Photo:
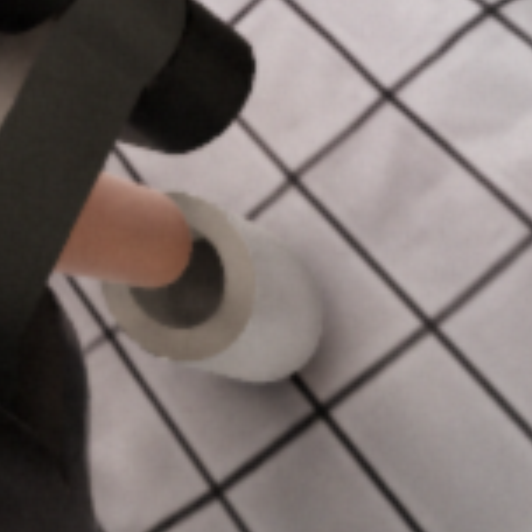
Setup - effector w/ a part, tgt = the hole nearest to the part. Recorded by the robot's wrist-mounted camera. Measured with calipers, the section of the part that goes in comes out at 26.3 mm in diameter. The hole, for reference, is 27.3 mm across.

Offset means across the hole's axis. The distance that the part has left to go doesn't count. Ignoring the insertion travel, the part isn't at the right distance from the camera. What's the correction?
Bring it closer to the camera.

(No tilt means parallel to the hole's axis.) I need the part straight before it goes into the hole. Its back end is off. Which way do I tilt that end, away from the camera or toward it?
Away from the camera.

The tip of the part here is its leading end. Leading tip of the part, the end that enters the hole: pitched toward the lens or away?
Away

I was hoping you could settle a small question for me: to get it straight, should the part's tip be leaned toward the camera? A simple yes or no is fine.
Yes

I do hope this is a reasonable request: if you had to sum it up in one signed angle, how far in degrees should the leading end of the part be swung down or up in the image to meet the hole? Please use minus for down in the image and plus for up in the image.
-2°

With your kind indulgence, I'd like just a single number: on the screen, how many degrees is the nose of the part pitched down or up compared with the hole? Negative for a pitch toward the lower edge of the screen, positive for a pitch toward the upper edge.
+2°

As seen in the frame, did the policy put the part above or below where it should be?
Above

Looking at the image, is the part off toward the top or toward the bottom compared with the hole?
It's off toward the top of the image.
